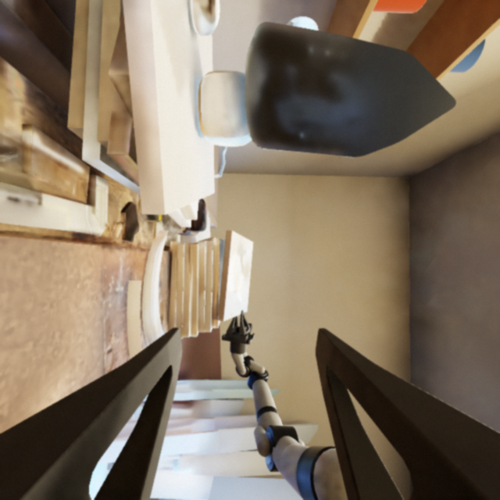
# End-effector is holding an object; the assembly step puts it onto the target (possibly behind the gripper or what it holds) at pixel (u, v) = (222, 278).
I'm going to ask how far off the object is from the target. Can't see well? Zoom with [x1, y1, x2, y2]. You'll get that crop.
[170, 210, 330, 370]
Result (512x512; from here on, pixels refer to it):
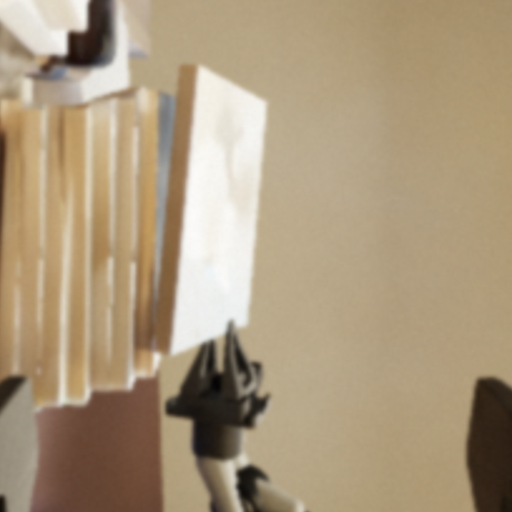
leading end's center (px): (208, 208)
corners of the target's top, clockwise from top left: (158, 89), (179, 98), (175, 316), (152, 378)
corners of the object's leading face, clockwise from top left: (179, 64), (251, 101), (231, 322), (151, 352)
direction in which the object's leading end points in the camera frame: [-0.96, -0.06, 0.28]
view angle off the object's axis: 71°

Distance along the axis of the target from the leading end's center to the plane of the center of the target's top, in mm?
Hard to tell from this far: probably 0 to 78 mm. A closer look would help.
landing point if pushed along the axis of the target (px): (167, 207)

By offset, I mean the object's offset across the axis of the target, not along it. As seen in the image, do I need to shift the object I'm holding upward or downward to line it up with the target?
downward

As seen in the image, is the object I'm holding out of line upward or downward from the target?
upward

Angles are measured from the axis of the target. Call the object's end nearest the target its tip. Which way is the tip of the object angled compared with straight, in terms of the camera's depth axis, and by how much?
Away from the camera, 16°

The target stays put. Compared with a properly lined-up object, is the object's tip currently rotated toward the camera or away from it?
The tip is rotated 16° away from the camera.

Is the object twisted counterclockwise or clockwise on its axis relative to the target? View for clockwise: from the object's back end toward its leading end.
clockwise

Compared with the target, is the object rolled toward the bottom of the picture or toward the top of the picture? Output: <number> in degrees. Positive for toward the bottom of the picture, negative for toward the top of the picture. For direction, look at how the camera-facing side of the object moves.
-6

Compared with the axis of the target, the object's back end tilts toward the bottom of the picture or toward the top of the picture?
down

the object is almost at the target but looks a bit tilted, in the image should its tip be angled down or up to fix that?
its tip should be angled down.
